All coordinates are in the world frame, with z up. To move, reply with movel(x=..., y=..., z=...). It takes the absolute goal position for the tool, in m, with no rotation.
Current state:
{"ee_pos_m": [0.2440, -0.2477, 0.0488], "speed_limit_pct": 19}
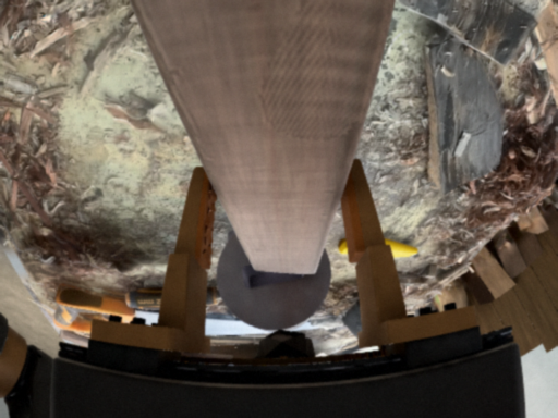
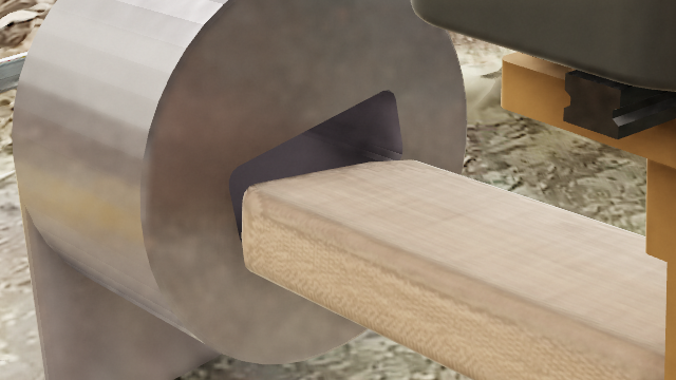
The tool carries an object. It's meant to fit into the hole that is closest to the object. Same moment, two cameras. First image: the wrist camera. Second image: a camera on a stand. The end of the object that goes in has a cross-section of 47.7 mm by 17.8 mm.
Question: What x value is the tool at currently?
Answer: 0.2440
